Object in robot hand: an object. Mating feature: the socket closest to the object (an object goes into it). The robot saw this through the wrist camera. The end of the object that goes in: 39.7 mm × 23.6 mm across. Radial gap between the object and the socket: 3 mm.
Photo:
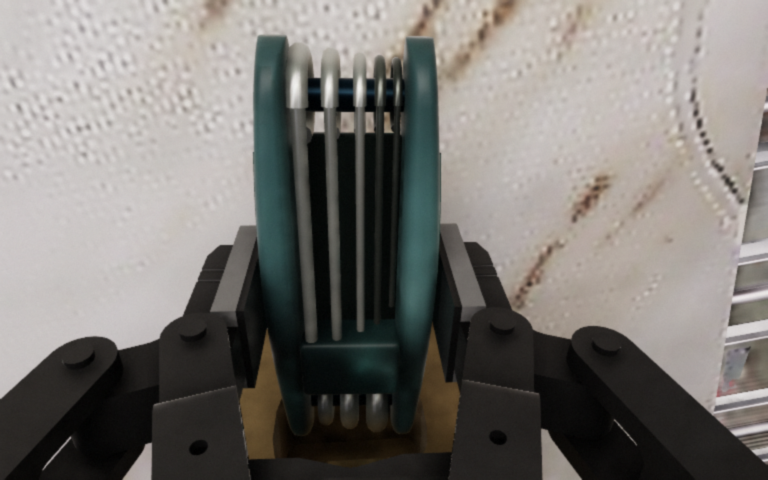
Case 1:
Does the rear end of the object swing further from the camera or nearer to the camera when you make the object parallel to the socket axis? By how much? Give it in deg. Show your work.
If it were straight, the object would be seen about 45° from end-on
It's seen about 40° from end-on
Its rear end leans 45 - 40 = 5° nearer to the camera, so its leading end points further from the camera
=> further, 5 degrees

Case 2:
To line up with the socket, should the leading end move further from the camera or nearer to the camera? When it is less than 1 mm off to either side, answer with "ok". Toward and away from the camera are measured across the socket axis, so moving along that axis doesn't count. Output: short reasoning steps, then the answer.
Leading end at (352, 419), socket at (350, 420)
Gap along the axis ≈ 0.5 mm
Pushed straight in, it lands at (352, 421)
Its miss has a component of 0.8 px nearer to the camera
Scale that way ≈ 2.46 px/mm
Offset = 0.8 / 2.46 = 0.3 mm
=> ok

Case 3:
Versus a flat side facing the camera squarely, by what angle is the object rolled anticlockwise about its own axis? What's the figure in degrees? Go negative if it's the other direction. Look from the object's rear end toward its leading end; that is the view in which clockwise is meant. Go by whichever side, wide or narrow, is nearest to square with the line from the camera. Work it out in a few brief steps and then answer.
Across its leading end, its midline runs from (295, 420) to (408, 419)
Square to the camera, that would run from (295, 422) to (408, 417)
So it's rolled about 1° clockwise
=> -1

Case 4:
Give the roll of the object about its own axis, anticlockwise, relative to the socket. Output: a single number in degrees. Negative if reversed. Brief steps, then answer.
Across its leading end, its midline runs from (295, 420) to (408, 419)
Matched to the socket, that would run from (295, 422) to (408, 417)
So it's rolled about 2° clockwise
=> -2

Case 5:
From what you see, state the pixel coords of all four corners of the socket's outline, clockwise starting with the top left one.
(279, 390), (418, 383), (432, 454), (268, 465)

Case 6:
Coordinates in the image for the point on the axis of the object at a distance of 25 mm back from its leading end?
(351, 359)

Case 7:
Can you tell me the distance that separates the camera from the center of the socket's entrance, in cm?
17.2 cm

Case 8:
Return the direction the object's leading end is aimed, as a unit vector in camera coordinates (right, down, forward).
[-0.02, 0.85, 0.52]

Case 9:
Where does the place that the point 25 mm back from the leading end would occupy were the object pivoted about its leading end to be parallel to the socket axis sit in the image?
(349, 354)
